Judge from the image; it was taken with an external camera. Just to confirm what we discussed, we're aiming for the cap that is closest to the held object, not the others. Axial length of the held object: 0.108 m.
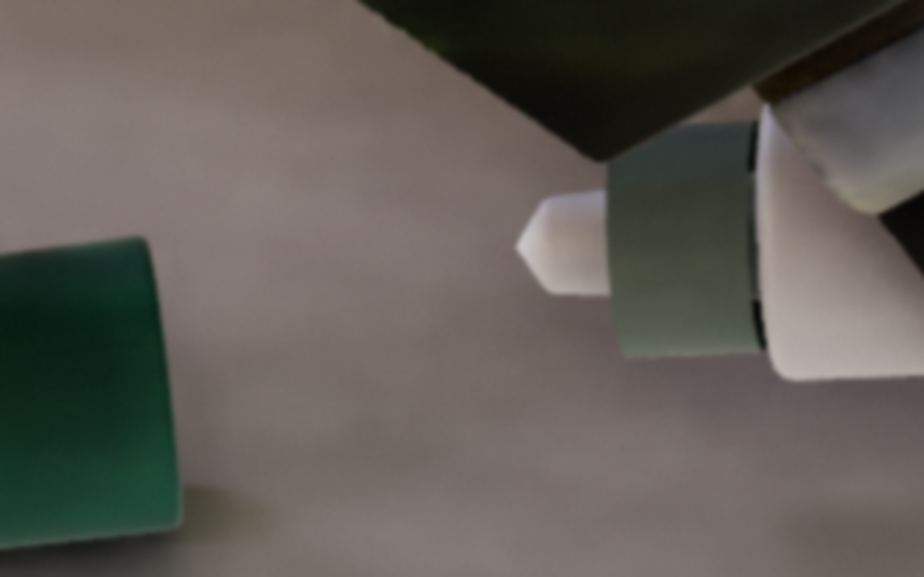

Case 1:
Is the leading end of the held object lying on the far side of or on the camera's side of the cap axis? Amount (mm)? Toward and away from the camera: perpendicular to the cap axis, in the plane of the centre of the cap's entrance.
Can't tell exactly from this view: somewhere between 12.0 mm to the camera's side and 11.0 mm to the far side. I'd look again from closer, or from another side.
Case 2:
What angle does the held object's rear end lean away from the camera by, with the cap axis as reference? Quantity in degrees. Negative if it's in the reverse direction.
-14
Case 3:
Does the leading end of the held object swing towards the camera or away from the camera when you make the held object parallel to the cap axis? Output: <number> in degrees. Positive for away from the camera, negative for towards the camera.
-14
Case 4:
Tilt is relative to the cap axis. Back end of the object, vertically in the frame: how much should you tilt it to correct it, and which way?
5°, up
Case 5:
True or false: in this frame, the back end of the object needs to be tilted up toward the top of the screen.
True
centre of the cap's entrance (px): (164,381)
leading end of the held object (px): (515,246)
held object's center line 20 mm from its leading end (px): (836,233)
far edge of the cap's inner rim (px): (160,380)
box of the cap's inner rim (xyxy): [147, 247, 180, 515]
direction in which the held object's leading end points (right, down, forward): [-0.97, 0.03, 0.24]
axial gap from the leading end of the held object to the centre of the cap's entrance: 22.9 mm
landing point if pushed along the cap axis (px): (153,290)
